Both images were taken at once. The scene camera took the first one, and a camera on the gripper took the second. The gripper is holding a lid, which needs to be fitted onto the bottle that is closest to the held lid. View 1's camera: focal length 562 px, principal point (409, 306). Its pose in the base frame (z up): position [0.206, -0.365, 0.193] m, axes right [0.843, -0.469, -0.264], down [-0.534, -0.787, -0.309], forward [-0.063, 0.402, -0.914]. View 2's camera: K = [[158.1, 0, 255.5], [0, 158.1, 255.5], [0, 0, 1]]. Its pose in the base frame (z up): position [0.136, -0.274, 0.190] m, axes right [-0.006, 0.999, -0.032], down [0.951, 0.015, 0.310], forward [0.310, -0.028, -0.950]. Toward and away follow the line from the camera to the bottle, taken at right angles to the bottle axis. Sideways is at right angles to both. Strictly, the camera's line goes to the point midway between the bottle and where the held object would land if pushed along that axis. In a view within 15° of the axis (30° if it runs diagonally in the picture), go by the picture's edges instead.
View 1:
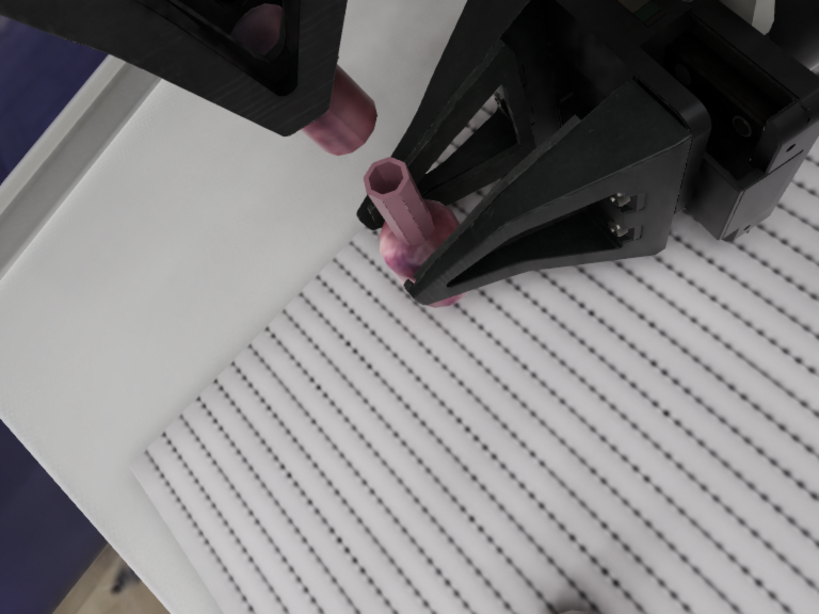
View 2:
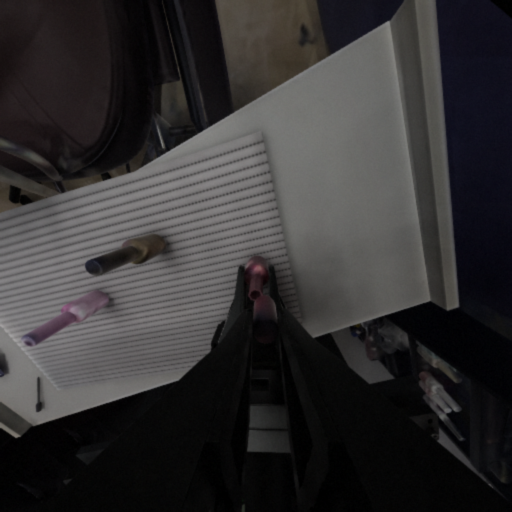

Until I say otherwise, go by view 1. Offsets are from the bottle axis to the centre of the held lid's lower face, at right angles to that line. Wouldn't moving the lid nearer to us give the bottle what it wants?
Yes
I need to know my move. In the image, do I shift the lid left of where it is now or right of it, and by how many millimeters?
Right of it, 1 mm
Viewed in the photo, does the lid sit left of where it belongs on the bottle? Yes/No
Yes
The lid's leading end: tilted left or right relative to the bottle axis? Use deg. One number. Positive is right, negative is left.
11
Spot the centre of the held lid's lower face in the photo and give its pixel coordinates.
(348, 125)
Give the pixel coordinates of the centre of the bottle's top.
(385, 177)
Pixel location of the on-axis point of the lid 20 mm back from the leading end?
(298, 78)
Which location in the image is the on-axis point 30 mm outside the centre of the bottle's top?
(342, 102)
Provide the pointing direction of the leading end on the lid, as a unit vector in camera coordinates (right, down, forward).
[0.42, 0.20, 0.89]
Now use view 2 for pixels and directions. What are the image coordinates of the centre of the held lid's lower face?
(264, 305)
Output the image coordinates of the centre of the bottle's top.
(255, 295)
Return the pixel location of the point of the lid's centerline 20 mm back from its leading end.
(265, 319)
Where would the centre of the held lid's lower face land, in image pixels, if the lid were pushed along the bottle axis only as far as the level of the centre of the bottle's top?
(264, 294)
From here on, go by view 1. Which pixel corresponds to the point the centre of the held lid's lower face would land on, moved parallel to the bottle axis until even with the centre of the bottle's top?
(369, 160)
